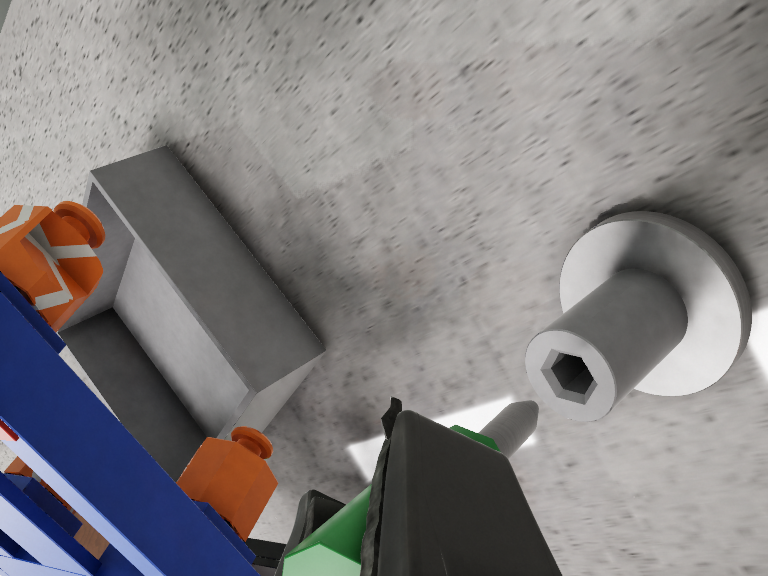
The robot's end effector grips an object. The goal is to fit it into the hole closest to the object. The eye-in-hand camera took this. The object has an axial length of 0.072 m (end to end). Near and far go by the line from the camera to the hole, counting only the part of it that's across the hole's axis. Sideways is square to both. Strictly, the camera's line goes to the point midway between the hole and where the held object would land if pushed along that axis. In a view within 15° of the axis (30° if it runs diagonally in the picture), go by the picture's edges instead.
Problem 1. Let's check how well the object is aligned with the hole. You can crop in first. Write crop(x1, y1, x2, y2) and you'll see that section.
crop(380, 306, 650, 576)
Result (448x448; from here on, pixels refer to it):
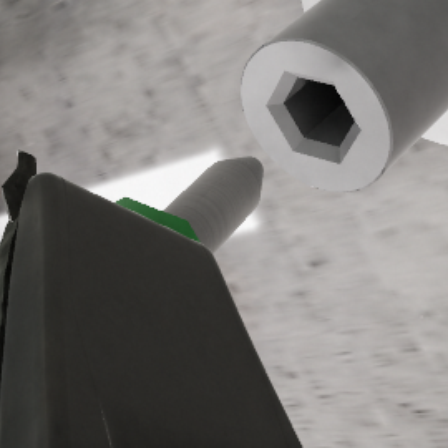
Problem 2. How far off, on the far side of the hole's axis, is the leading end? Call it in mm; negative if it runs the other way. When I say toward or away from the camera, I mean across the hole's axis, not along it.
-1.9
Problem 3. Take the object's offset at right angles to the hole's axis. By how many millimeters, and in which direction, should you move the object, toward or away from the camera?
1.9 mm away from the camera
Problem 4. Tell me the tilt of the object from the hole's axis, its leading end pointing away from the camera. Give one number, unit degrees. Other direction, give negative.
+19
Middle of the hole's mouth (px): [312, 117]
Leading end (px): [251, 168]
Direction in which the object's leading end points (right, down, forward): [0.49, -0.22, 0.84]
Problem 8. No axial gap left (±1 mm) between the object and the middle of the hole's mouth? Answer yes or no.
No
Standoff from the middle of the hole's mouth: 15.5 mm
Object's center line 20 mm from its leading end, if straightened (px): [150, 256]
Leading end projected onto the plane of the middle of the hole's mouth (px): [319, 108]
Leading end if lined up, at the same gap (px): [245, 176]
